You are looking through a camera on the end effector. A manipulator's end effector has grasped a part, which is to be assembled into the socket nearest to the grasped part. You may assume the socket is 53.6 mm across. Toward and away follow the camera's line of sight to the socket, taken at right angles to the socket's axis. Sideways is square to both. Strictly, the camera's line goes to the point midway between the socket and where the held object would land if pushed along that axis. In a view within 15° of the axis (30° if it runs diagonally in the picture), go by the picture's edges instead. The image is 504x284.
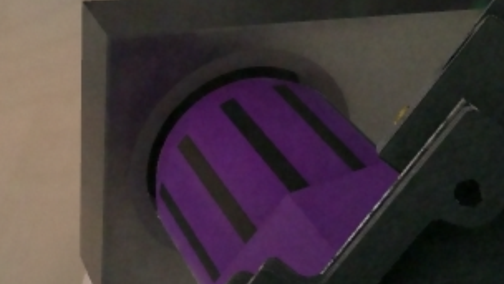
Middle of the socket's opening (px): [243, 160]
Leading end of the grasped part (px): [240, 158]
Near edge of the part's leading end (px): [194, 101]
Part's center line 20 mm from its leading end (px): [275, 201]
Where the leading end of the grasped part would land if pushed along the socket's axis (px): [234, 150]
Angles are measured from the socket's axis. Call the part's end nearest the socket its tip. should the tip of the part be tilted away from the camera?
yes
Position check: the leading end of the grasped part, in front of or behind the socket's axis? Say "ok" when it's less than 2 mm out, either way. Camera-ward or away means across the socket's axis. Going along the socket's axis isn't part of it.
In front
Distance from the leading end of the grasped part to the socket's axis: 4 mm
